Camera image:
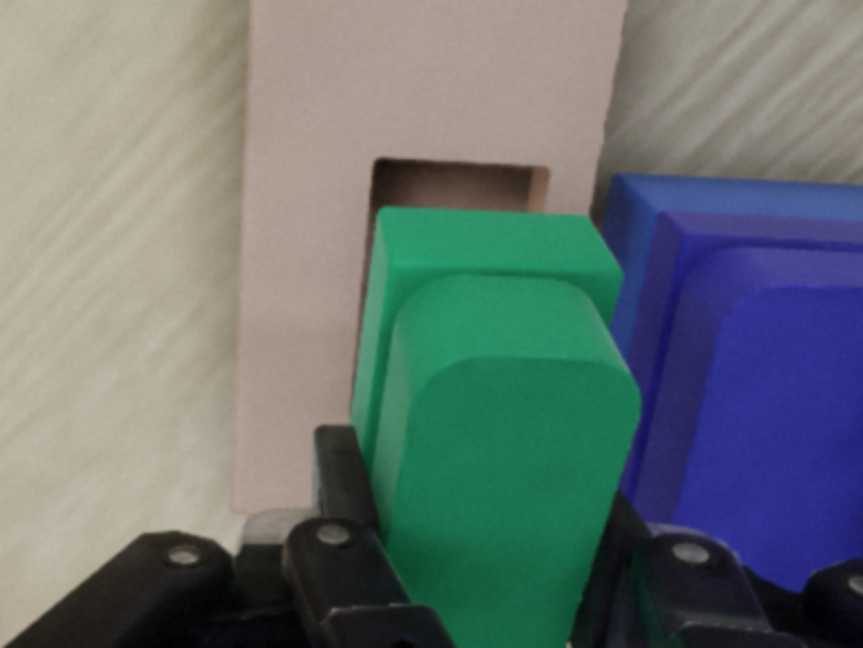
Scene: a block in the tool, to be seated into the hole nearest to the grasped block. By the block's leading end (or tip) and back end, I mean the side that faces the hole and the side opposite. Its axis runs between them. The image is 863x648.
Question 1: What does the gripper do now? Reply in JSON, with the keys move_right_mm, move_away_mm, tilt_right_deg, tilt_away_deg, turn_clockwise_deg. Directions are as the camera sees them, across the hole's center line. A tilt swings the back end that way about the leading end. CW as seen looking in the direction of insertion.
{"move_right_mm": 0.6, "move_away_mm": 3.2, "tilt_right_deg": -2, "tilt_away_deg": -11, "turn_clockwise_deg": -1}
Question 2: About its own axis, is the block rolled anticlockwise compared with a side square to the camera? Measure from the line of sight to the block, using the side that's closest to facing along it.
No
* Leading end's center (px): [450, 387]
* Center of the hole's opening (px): [440, 323]
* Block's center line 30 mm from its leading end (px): [480, 504]
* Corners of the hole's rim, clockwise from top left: [372, 157], [551, 166], [501, 471], [345, 458]
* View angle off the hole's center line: 20 deg
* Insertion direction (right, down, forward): [0.13, -0.41, 0.90]
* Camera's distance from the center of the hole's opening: 21.4 cm
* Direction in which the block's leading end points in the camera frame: [0.05, -0.57, 0.82]
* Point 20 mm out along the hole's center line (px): [448, 359]
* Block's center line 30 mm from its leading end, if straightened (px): [467, 472]
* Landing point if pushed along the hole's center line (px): [435, 309]
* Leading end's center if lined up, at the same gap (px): [457, 404]
